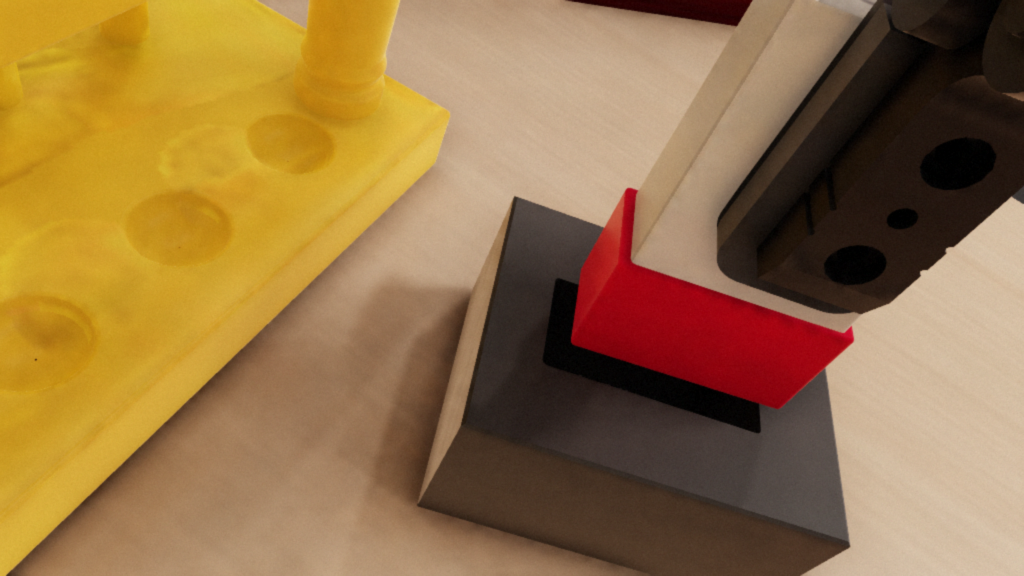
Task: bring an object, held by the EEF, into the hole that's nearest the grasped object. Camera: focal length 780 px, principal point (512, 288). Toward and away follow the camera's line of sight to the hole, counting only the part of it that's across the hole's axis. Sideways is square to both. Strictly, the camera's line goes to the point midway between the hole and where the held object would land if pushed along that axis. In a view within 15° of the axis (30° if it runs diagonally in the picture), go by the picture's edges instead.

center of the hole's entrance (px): (655, 353)
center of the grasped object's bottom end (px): (677, 338)
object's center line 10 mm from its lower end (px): (704, 304)
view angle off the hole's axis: 44.1°
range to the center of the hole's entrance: 13.9 cm
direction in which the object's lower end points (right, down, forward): [-0.28, 0.60, 0.75]

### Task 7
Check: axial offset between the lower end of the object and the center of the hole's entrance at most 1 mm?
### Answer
no
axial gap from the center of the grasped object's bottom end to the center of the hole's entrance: 3.7 mm
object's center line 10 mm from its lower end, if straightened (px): (705, 304)
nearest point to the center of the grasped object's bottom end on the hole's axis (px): (665, 341)
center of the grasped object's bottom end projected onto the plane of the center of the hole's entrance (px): (667, 350)

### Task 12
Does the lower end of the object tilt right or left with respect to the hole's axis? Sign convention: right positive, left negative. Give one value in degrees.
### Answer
1.0

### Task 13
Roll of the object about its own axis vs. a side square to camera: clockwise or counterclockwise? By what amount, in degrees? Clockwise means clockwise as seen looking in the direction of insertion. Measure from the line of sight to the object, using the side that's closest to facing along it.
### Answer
counterclockwise, 27.3°

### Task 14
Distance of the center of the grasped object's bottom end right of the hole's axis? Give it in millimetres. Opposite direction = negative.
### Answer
1.2

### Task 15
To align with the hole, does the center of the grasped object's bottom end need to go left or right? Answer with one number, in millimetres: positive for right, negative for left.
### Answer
-1.2

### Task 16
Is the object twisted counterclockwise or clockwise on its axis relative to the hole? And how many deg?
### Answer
clockwise, 0.2°

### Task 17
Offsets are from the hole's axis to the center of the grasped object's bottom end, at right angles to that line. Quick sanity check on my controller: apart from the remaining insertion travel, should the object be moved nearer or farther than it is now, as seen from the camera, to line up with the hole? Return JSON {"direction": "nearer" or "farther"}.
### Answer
{"direction": "nearer"}

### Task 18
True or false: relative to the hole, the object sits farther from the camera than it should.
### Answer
True
